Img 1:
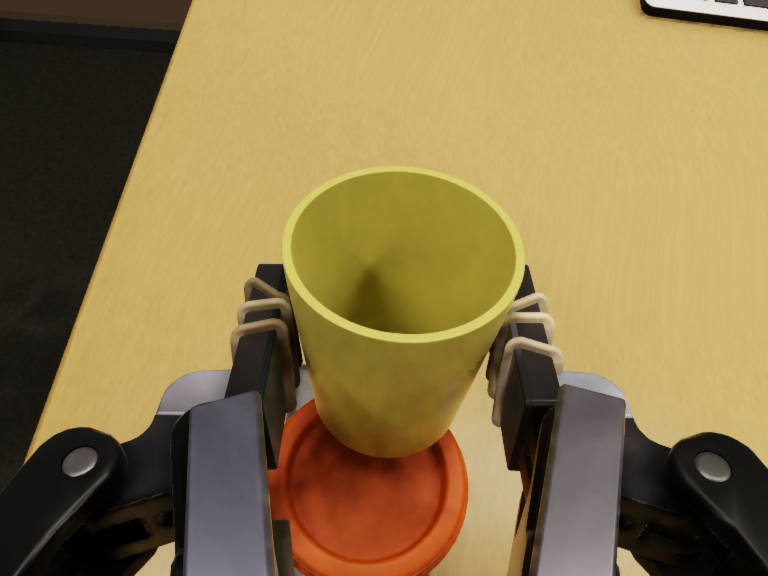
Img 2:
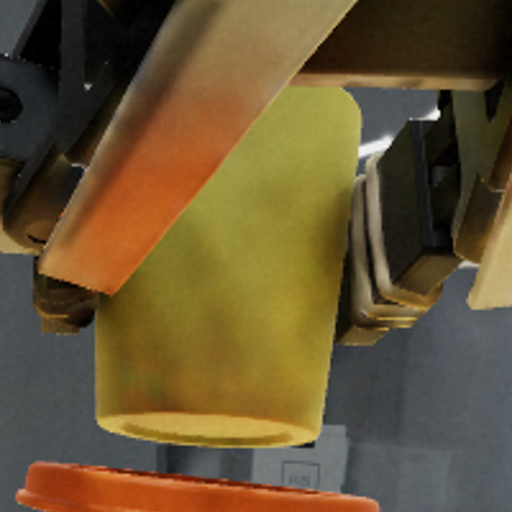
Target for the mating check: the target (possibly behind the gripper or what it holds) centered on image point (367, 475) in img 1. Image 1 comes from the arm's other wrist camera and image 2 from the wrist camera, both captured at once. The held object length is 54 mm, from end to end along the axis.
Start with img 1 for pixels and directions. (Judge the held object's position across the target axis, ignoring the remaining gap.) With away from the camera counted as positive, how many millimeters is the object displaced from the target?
19.2 mm
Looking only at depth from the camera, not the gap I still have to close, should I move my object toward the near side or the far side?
Toward the near side.
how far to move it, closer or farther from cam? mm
closer, 19.2 mm
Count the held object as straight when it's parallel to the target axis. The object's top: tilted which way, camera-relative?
Away from the camera.
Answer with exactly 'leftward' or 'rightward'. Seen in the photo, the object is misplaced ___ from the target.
rightward
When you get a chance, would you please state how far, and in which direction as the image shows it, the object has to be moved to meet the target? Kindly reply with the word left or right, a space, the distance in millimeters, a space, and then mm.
left 1.9 mm
